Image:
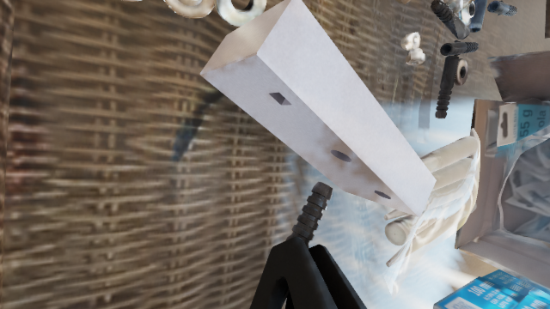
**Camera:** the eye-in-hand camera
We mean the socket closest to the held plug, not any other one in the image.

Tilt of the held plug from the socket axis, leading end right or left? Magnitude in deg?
left, 2.7°
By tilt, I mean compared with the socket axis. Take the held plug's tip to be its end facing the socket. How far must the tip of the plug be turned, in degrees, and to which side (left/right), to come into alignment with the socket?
2.7 degrees, right
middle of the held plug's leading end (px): [325, 184]
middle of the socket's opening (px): [340, 156]
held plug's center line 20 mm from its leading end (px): [305, 227]
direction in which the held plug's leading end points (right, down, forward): [0.46, -0.86, 0.21]
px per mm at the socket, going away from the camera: 0.7
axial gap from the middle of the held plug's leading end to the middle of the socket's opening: 14 mm
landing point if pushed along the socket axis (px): [340, 157]
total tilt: 3.0°
